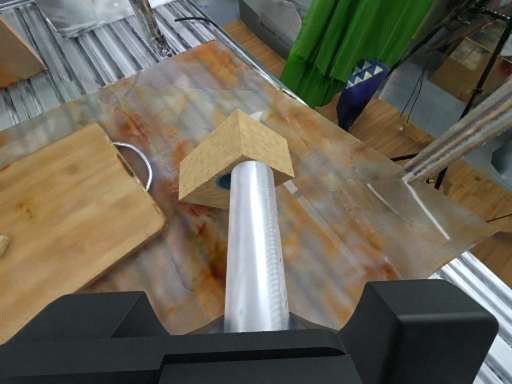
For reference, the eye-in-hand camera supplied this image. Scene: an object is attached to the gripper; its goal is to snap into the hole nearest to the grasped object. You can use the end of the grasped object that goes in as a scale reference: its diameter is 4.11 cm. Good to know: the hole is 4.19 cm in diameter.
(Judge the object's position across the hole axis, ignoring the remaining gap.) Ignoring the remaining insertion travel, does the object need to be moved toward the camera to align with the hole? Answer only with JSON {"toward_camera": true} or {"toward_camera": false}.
{"toward_camera": false}
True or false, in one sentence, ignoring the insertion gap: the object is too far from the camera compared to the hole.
False, it is not too far from the camera.
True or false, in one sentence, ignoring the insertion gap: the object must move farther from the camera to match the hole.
True, it must move farther from the camera.
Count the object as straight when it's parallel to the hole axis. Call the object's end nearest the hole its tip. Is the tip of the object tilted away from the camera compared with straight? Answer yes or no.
yes
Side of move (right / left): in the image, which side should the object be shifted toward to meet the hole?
Left
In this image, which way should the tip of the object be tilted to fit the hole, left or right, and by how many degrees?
Left, 5 degrees
